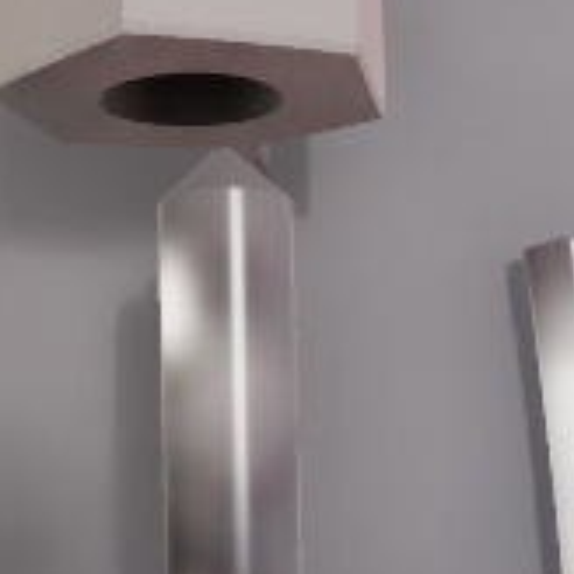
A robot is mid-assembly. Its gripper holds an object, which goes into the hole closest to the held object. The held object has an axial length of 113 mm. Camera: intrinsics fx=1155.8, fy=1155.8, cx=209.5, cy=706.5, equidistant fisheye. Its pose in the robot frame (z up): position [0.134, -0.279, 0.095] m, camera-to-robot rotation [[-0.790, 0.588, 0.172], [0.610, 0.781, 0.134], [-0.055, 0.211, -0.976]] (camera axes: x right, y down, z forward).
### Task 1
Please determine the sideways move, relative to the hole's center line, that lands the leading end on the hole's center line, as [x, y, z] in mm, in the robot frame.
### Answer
[1.6, -1.2, -1.5]
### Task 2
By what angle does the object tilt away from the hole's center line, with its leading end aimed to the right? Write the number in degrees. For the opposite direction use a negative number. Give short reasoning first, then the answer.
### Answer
Leading end at (223, 149)
20 mm back along its center line: (231, 472)
If it were straight, that would be at (226, 472)
The difference has a component of 5.5 px to the right
At about 16.66 px/mm, that's 5.5 / 16.66 = 0.3 mm
Its tail end leans asin(0.3 / 20) = 1° that way, so its leading end points to the left
Final answer: -1
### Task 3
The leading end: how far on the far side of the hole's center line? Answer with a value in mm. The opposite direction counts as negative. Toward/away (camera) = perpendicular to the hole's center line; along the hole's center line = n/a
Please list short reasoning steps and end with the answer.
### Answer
Leading end at (223, 149), hole at (191, 101)
Gap along the axis ≈ 3.7 mm
Pushed straight in, it lands at (223, 93)
Its miss has a component of 7.6 px nearer to the camera
Scale that way ≈ 4.82 px/mm
Offset = 7.6 / 4.82 = 1.6 mm
Final answer: -1.6
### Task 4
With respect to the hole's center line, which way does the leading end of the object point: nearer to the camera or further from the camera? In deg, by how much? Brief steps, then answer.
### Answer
If it were straight, the object would be seen about 75° from end-on
It's seen about 74° from end-on
Its tail end leans 75 - 74 = 1° nearer to the camera, so its leading end points further from the camera
Final answer: 1 degree further
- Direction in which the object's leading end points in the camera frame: [-0.02, -0.98, -0.21]
